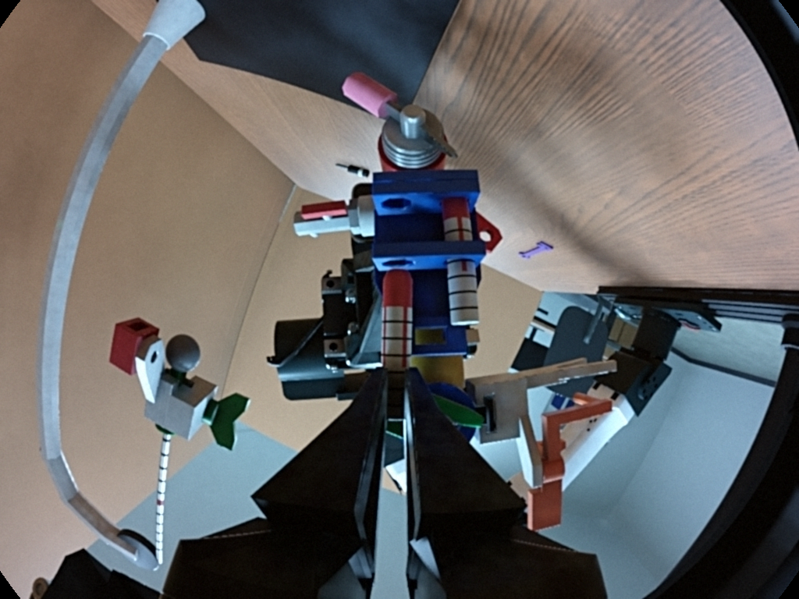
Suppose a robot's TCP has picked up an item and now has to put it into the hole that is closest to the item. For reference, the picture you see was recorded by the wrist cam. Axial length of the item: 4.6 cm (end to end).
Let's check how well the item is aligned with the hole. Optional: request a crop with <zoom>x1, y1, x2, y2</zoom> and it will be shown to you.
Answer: <zoom>330, 210, 470, 350</zoom>
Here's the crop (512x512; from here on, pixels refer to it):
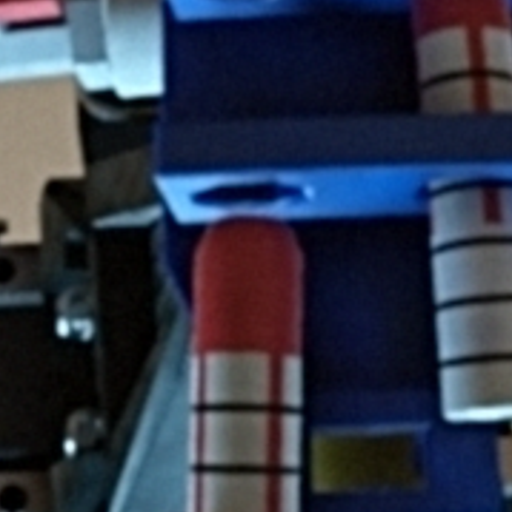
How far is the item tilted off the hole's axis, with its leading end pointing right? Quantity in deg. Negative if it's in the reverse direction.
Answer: +4
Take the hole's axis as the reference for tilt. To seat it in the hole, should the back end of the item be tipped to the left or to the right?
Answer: right
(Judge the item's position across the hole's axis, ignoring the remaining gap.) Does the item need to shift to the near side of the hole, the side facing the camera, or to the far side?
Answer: far
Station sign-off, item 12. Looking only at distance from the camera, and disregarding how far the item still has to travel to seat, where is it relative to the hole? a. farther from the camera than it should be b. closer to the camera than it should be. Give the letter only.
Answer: b
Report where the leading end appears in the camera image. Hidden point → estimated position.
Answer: (249, 221)
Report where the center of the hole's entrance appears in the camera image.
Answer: (250, 196)
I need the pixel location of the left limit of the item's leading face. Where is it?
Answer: (204, 220)
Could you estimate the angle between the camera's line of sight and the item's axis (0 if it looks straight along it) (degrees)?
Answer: 77
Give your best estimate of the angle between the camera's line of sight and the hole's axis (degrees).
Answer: 77
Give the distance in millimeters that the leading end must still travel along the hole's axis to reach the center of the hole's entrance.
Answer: 2.9 mm
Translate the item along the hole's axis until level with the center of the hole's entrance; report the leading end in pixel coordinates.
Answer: (248, 188)
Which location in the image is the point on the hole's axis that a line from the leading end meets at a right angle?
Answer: (252, 227)
